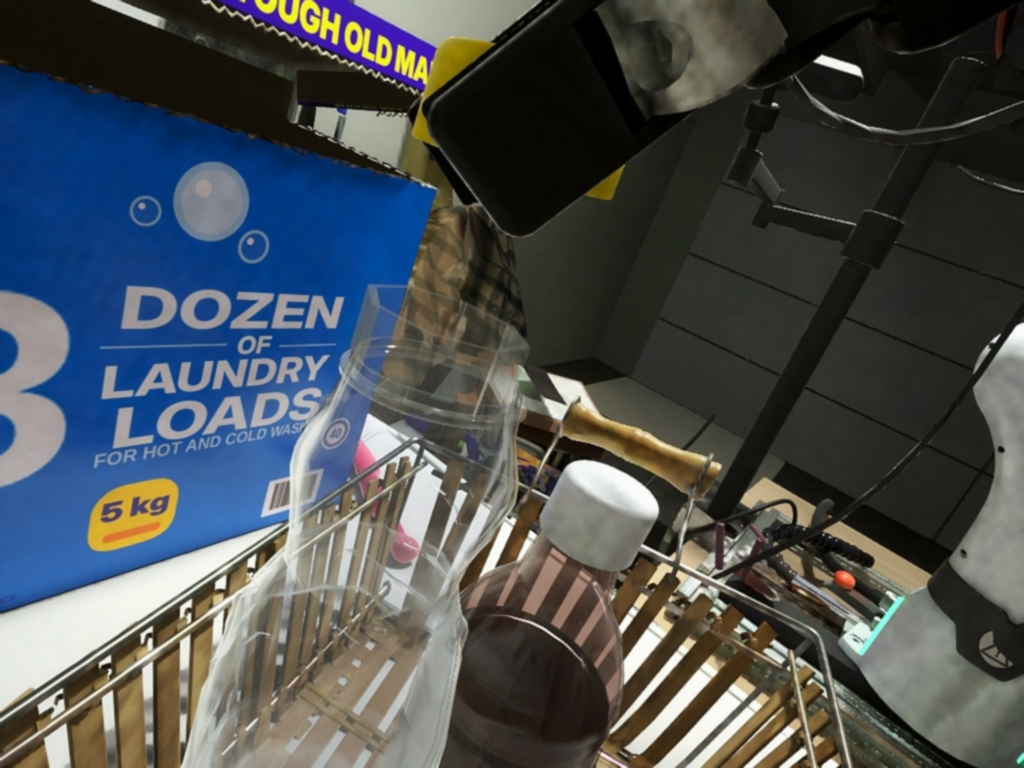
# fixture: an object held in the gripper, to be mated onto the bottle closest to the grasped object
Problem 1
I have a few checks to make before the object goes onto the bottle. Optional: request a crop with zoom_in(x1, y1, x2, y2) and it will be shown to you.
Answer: zoom_in(280, 110, 730, 560)
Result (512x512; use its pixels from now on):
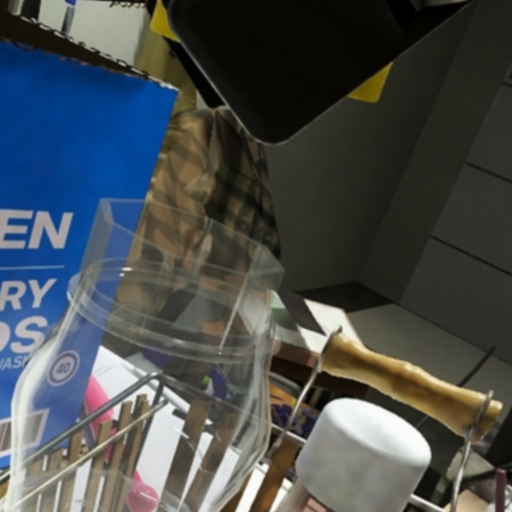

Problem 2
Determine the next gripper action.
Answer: Swing the object's tail end 2.5 degrees to the right, pivoting on its leading end. Move the object 1.9 mm to the left and 5.3 mm toward the viewer. Then guide it straight on.

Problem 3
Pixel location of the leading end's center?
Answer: (265, 68)

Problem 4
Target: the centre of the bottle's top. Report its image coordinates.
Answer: (193, 233)

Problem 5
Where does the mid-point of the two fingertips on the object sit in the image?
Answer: (194, 74)

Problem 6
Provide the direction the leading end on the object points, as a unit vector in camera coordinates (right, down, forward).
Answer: [-0.31, 0.89, 0.35]

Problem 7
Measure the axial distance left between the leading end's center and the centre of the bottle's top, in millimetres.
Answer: 26.5

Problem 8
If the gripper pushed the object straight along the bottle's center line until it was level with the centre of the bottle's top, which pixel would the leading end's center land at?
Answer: (207, 230)
